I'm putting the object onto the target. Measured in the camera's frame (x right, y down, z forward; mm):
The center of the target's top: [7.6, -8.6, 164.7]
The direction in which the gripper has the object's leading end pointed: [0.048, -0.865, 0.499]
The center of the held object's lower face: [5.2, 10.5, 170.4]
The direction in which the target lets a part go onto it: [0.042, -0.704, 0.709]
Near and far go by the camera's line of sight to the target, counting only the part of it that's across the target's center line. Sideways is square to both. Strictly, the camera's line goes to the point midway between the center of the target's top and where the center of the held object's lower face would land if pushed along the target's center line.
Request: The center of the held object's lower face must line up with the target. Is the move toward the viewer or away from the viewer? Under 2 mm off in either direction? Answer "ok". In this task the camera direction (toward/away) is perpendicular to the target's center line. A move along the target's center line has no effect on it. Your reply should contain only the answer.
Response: toward

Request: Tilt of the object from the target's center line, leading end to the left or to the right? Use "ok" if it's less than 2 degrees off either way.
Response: ok

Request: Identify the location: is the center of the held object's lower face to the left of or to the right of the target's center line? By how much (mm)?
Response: 2.1 mm left

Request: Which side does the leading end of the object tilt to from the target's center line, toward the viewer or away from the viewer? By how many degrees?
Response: 15 degrees toward
